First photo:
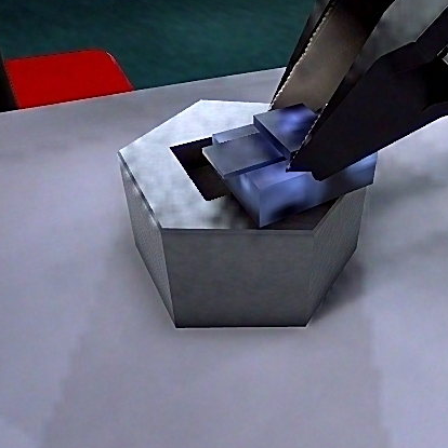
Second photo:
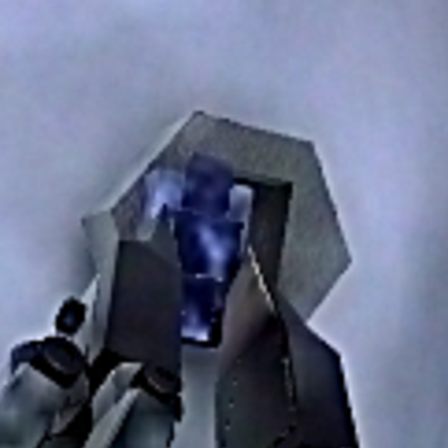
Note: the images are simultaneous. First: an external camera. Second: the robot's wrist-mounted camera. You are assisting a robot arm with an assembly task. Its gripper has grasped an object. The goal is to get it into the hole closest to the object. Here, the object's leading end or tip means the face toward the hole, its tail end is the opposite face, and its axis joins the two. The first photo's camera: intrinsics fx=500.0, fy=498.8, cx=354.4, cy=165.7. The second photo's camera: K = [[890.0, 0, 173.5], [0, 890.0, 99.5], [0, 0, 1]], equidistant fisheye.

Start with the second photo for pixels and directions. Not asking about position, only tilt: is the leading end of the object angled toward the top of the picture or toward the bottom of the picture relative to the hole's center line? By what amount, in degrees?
0°
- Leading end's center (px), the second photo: (181, 248)
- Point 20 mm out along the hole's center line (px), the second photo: (280, 231)
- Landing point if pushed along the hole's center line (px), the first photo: (294, 178)
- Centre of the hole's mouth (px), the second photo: (238, 237)
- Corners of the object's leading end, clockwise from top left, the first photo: (214, 171), (322, 138), (372, 183), (259, 227)
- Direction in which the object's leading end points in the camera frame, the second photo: [-0.32, 0.20, 0.93]
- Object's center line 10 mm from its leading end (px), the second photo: (199, 246)
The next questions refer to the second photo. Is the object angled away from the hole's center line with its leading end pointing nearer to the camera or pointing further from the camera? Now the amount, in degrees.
Nearer, 1°
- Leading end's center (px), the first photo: (294, 177)
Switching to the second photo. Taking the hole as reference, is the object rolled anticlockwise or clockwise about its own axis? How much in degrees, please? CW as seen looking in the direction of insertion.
Anticlockwise, 1°
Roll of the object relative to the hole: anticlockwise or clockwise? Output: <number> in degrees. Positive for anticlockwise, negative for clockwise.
+1
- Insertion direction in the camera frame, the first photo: [-0.12, 0.80, 0.59]
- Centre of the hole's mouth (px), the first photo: (248, 155)
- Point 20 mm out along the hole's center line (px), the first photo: (247, 70)
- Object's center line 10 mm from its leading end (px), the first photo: (296, 136)
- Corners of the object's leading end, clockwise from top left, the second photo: (146, 173), (235, 193), (215, 321), (123, 306)
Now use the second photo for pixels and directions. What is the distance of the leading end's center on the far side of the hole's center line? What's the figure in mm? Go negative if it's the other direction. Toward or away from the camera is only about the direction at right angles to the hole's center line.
-12.4
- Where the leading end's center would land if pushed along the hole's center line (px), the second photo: (180, 248)
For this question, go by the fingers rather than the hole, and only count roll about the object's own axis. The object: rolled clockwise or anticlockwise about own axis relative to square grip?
Anticlockwise
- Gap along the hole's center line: 0.4 mm
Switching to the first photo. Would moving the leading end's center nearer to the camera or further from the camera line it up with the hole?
Further
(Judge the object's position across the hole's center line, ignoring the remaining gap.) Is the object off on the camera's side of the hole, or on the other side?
the camera's side
